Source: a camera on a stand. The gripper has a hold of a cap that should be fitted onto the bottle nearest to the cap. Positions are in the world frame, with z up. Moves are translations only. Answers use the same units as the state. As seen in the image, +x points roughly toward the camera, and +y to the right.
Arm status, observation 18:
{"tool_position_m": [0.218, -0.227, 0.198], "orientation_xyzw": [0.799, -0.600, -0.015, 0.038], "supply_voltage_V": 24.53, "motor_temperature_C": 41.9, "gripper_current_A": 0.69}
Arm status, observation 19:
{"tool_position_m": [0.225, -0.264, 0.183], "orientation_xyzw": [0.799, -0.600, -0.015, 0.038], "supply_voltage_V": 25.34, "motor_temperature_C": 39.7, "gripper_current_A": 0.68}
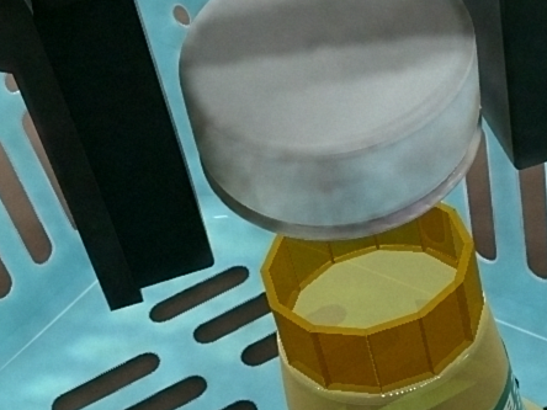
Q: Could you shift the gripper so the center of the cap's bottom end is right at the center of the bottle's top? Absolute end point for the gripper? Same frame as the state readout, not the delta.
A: [0.221, -0.265, 0.156]
